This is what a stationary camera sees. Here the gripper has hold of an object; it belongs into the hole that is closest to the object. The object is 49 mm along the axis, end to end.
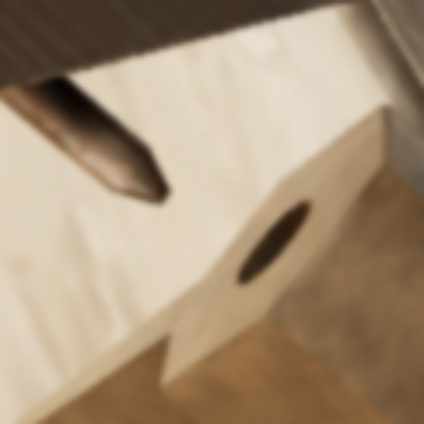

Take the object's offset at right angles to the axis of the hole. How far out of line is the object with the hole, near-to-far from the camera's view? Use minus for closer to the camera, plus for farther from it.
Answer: +2 mm
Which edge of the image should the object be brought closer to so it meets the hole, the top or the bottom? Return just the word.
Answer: top
